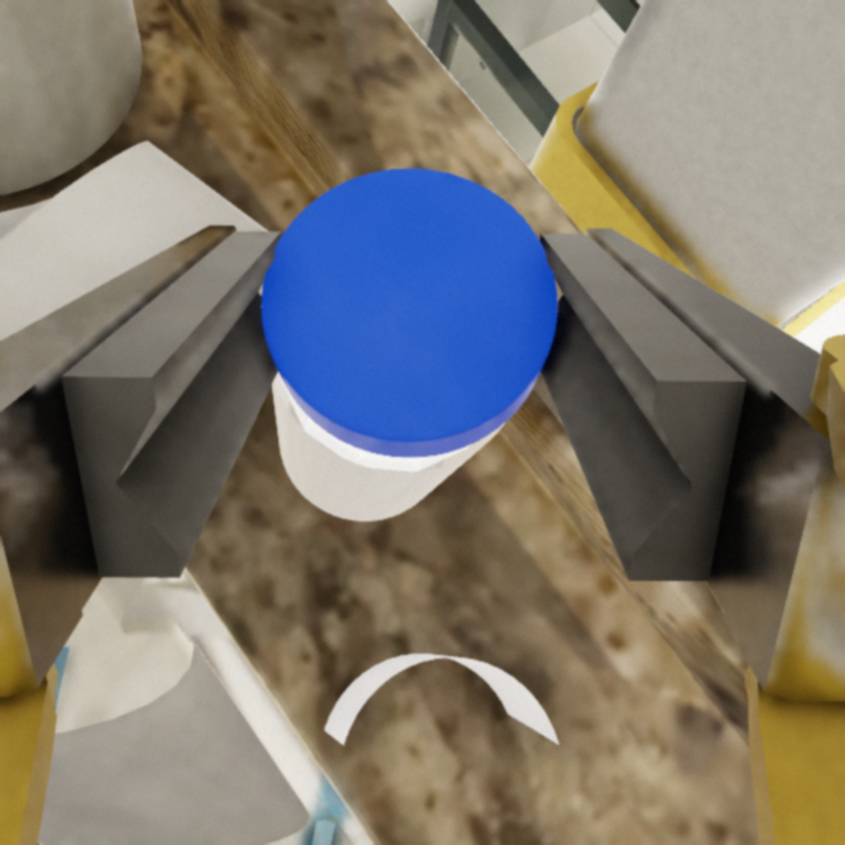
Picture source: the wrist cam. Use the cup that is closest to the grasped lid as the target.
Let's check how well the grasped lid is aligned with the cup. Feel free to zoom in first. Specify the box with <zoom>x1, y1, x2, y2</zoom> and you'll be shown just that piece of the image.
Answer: <zoom>200, 100, 600, 500</zoom>
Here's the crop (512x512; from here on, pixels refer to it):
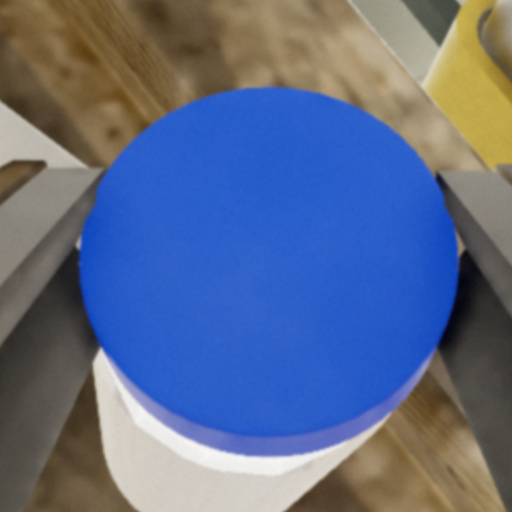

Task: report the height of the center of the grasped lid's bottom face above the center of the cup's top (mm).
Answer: 5.8

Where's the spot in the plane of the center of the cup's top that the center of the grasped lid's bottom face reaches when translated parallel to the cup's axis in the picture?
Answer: [262, 303]

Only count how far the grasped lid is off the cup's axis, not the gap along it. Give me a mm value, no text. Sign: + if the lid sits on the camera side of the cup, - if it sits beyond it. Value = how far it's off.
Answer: -2.8

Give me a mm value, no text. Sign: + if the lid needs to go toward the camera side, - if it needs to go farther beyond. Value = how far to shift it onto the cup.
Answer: 2.8

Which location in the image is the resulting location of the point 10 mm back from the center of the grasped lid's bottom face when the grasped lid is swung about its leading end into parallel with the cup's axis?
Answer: [283, 249]

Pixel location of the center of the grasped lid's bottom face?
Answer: [269, 285]

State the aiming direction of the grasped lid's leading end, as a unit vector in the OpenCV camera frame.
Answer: [-0.01, 0.27, 0.96]

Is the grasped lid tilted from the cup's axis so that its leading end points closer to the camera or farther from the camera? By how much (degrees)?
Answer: 6 degrees farther

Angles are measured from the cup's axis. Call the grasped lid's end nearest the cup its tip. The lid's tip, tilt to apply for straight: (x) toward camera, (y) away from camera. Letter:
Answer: x

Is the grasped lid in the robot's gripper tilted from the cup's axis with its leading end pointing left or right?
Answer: right

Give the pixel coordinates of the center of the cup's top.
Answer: [254, 320]
